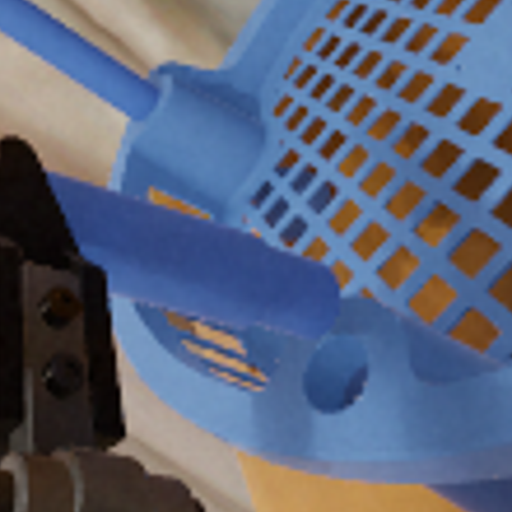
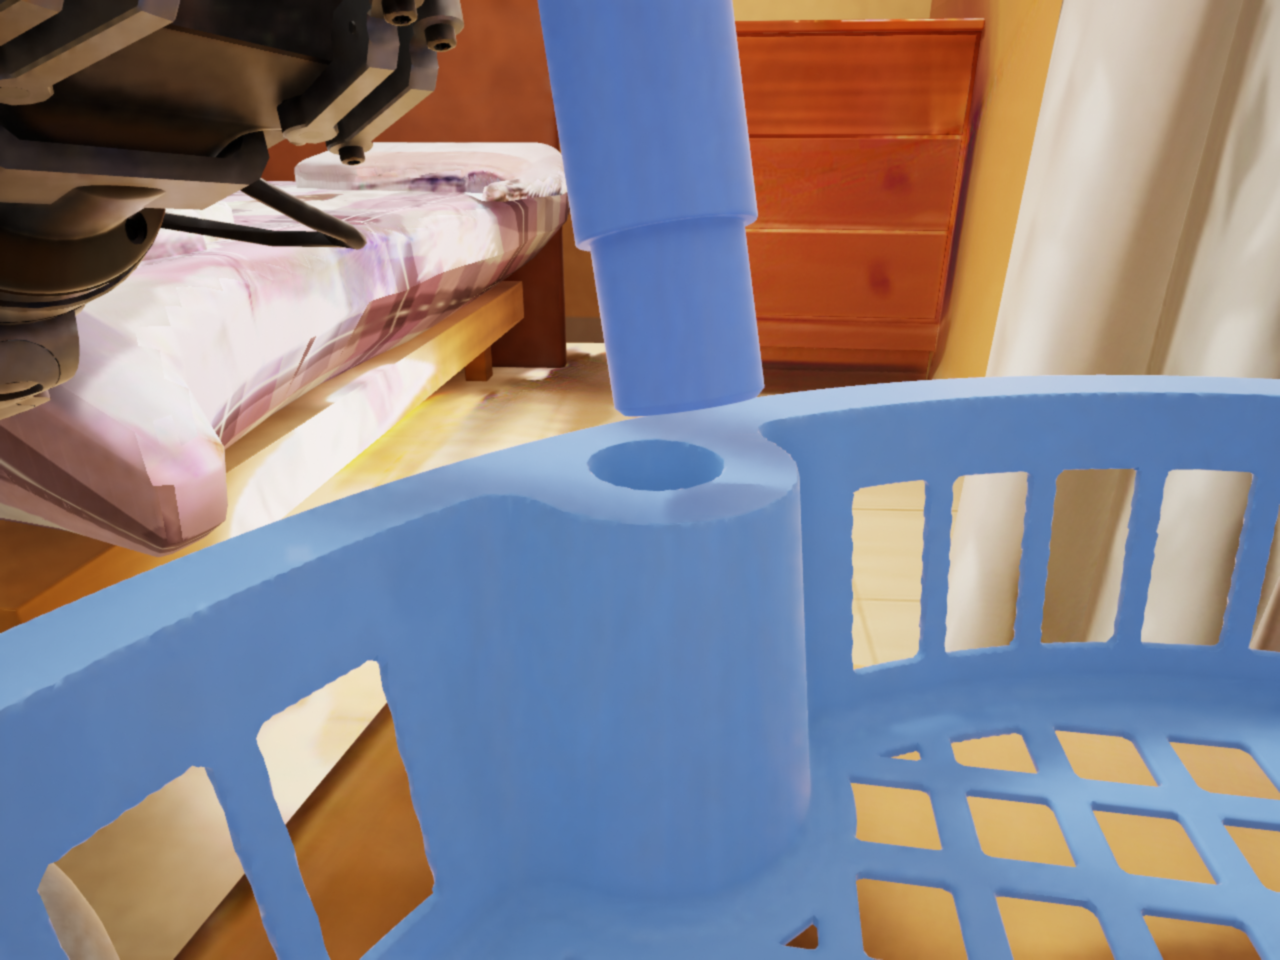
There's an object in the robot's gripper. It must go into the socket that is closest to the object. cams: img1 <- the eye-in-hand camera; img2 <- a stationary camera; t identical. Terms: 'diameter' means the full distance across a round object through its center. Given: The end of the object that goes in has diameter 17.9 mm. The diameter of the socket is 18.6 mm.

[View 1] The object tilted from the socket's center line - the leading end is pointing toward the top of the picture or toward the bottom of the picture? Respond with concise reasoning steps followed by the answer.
Leading end at (314, 300)
50 mm back along its center line: (129, 246)
If it were straight, that would be at (142, 187)
The difference has a component of 56.8 px toward the bottom of the picture
At about 4.56 px/mm, that's 56.8 / 4.56 = 12.5 mm
Its tail end leans asin(12.5 / 50) = 14° that way, so its leading end points toward the top of the picture
=> Up

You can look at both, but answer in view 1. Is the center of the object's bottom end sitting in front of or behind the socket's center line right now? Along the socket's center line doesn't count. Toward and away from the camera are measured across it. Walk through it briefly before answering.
View 1: leading end at (314, 300), socket at (334, 372)
View 2: leading end at (690, 405), socket at (656, 463)
Let g be the gap along the axis, d the offset away from view 1's camera, and s the offset downward in view 1
s ≈ -11.6 mm
In view 1 it looks 10.4 mm out along the axis: 0.77 g + 0.64 d + 0.02 s = 10.4
In view 2 it looks 4.0 mm across the axis (right is positive): 0.99 d - 0.14 s = 4.0
Solving: g = 11.8 mm, d = 2.4 mm
=> Behind

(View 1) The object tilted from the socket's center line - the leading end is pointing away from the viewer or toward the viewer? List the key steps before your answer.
If it were straight, the object would be seen about 54° from end-on
It's seen about 48° from end-on
Its tail end leans 54 - 48 = 6° toward the viewer, so its leading end points away from the viewer
=> Away

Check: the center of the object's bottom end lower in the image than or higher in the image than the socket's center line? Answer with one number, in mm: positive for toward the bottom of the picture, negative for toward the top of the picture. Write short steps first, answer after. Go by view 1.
Leading end at (314, 300), socket at (334, 372)
Gap along the axis ≈ 11.9 mm
Pushed straight in, it lands at (353, 325)
Its miss has a component of 50.0 px toward the top of the picture
Scale that way ≈ 4.3 px/mm
Offset = 50.0 / 4.3 = 11.6 mm
=> -11.6
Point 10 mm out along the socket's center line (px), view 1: (301, 351)
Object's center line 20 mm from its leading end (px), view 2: (666, 234)
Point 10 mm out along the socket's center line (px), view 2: (657, 393)
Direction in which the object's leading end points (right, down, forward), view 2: [0.15, 0.98, 0.16]
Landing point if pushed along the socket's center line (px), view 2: (687, 496)

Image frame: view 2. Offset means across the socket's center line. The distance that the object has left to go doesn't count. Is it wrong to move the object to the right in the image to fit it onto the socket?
Yes

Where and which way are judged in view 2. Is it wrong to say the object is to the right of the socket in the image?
No

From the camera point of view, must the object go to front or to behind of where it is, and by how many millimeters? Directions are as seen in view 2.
To behind, 11.1 mm

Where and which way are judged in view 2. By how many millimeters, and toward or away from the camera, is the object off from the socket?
11.1 mm toward the camera.
